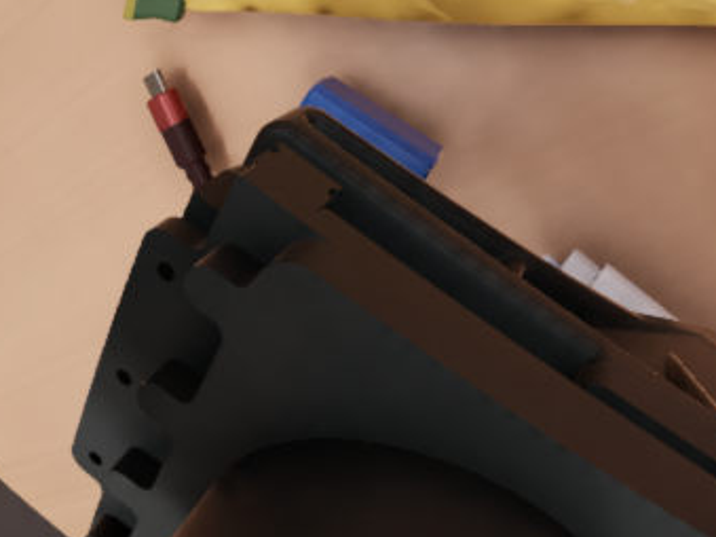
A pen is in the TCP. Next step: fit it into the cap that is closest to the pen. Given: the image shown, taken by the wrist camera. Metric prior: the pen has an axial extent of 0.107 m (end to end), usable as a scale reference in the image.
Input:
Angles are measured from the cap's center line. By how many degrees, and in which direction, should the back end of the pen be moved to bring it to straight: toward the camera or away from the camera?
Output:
8°, away from the camera
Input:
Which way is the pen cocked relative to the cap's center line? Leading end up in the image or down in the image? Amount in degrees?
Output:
Up, 6°
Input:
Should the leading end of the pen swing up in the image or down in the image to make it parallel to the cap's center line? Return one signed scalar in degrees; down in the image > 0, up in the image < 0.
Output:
6
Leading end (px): [539, 257]
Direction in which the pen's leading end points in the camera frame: [-0.78, -0.63, 0.04]
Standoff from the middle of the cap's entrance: 31.9 mm
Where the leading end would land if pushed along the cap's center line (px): [423, 180]
